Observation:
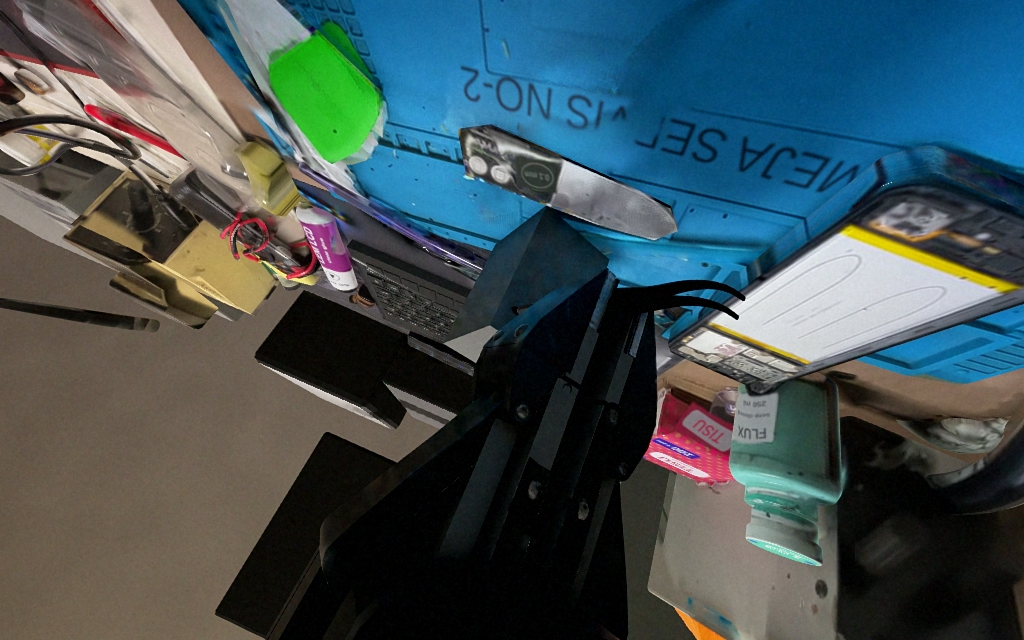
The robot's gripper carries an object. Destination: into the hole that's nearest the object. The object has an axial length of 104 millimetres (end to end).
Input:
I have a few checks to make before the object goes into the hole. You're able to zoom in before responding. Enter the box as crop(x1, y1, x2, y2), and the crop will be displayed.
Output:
crop(450, 280, 550, 380)
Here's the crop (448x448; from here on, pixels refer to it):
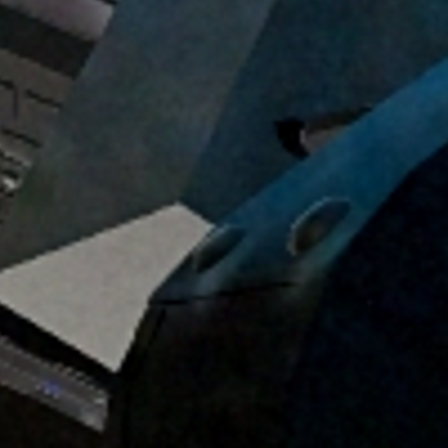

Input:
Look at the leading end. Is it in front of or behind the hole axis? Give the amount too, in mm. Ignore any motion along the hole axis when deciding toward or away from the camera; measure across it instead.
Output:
In front, 1.7 mm

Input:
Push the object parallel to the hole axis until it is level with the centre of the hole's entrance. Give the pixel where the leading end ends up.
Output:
[305, 155]

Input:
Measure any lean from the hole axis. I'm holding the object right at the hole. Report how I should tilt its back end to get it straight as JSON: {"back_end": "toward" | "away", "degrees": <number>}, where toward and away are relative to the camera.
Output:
{"back_end": "away", "degrees": 8}

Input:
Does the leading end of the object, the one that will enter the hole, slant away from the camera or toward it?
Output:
away

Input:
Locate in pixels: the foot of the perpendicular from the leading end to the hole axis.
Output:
[331, 147]

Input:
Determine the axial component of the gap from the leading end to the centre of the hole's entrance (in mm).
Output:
2.8 mm

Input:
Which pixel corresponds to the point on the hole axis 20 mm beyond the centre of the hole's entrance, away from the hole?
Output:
[422, 112]

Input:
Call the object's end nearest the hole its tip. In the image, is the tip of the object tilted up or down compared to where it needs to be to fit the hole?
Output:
up

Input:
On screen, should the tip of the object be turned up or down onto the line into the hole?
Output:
down

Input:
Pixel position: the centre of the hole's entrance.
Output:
[318, 152]

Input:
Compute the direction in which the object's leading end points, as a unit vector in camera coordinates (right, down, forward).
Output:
[-0.44, 0.03, 0.90]

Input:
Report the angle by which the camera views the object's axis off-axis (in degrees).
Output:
28°

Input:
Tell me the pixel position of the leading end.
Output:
[319, 150]
